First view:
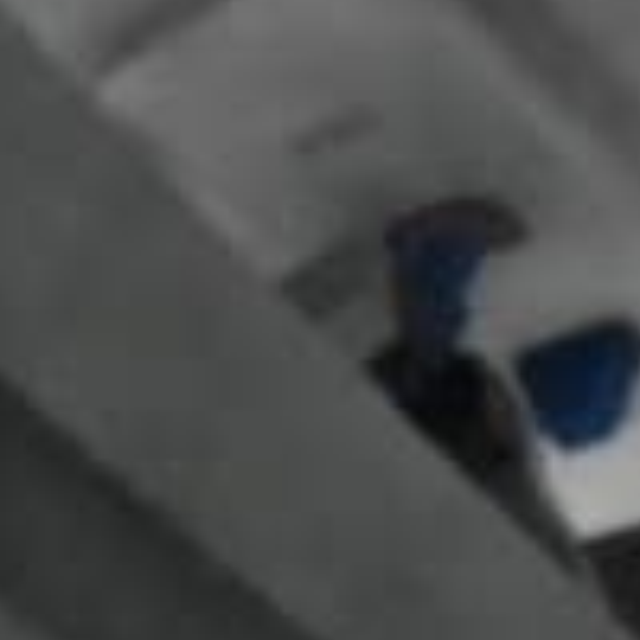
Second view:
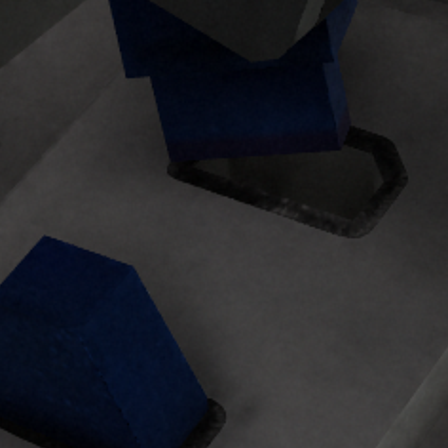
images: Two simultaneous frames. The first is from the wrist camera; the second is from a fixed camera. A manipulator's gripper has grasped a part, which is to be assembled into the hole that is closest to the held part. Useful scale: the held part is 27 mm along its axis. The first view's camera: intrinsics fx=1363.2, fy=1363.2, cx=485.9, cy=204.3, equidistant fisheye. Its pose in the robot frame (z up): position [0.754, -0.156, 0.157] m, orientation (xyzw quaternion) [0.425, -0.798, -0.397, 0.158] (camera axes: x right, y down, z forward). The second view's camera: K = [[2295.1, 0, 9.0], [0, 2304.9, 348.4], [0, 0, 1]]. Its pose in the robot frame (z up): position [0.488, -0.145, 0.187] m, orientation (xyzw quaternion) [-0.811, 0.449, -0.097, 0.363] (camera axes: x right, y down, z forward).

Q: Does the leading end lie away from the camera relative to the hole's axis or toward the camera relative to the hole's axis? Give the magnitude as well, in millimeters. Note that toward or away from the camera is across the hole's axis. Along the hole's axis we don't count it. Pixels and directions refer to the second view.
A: 2 mm away
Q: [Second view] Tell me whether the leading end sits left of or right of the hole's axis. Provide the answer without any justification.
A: Left
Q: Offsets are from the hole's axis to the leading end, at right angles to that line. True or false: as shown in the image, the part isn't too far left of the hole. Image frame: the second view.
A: False
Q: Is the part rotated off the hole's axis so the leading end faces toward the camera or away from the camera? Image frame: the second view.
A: Toward
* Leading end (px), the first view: [434, 257]
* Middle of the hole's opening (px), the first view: [451, 236]
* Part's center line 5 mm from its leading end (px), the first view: [423, 282]
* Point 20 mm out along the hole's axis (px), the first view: [438, 343]
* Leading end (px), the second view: [263, 137]
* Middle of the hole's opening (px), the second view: [295, 163]
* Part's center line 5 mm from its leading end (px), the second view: [254, 94]
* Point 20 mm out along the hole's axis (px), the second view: [278, 8]
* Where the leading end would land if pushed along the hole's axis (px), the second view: [265, 156]
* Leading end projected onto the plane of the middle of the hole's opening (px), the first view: [436, 244]
